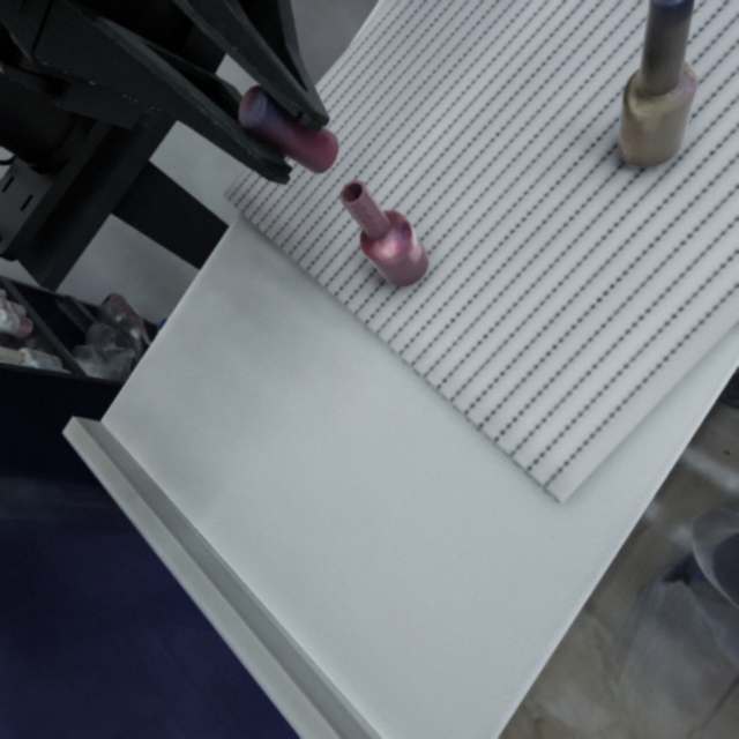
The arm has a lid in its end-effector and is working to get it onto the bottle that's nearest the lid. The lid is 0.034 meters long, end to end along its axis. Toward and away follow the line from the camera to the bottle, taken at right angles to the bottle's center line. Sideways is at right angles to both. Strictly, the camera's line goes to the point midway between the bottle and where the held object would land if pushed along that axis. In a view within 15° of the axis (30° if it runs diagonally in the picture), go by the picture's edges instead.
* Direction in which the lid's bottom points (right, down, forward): [0.62, 0.09, 0.78]
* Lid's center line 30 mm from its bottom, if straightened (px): (278, 90)
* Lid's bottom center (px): (323, 153)
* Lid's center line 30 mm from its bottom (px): (259, 112)
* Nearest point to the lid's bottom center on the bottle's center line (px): (321, 149)
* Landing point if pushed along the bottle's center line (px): (354, 196)

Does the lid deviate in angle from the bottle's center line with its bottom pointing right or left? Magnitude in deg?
Right, 17 degrees

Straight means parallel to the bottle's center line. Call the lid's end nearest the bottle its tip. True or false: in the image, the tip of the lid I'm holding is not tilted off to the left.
True
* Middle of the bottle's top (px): (352, 192)
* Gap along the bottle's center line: 27.2 mm

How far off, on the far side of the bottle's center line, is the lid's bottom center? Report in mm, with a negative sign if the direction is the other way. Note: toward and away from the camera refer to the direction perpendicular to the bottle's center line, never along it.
-2.6

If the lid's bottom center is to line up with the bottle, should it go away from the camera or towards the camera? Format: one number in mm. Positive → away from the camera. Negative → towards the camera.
2.6
